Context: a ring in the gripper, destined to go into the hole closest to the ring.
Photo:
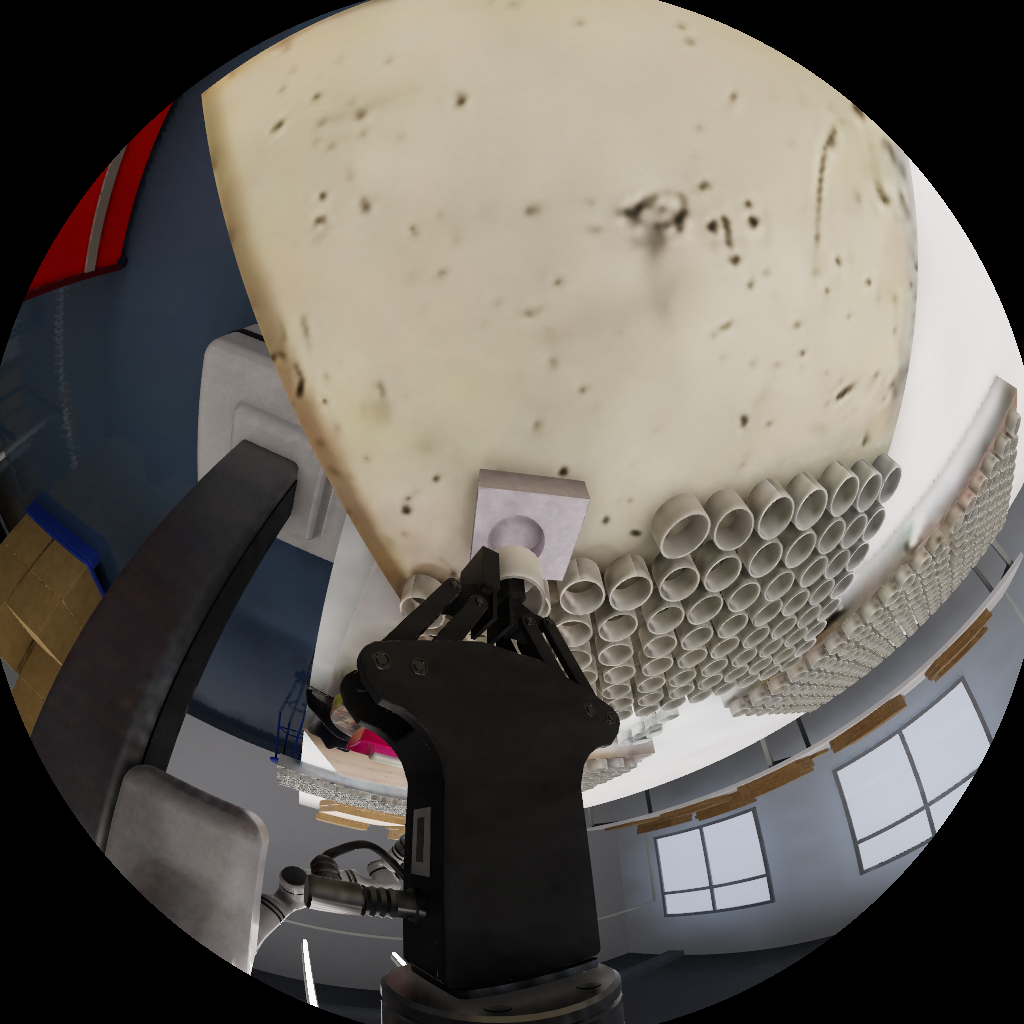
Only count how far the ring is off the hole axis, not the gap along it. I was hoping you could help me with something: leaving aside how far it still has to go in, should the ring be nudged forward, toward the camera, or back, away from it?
back
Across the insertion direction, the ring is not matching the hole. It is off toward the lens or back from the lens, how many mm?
Toward the lens, 3.8 mm.
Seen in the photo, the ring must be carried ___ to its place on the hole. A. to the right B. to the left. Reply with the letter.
A
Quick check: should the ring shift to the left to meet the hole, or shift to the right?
It should shift to the right.
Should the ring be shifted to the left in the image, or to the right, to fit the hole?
It should be shifted to the right.
